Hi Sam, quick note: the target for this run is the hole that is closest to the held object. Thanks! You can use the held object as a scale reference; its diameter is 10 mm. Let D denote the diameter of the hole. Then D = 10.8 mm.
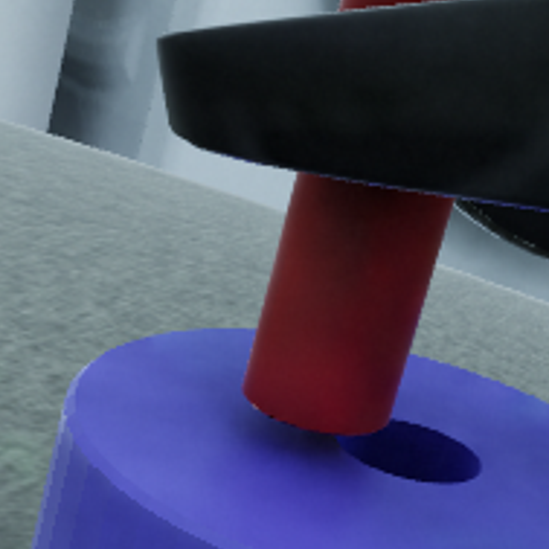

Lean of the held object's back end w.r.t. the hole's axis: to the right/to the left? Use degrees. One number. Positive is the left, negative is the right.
1
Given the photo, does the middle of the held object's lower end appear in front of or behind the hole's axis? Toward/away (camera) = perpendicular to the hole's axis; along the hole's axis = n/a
In front
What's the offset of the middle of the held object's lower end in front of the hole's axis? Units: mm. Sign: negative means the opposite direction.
2
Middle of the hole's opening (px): (410, 449)
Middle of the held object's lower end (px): (316, 406)
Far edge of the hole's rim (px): (415, 423)
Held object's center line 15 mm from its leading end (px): (370, 212)
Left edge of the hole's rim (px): (335, 430)
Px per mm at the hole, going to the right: 13.9
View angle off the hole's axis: 67 degrees
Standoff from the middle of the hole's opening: 2 mm
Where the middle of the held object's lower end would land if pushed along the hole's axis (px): (308, 434)
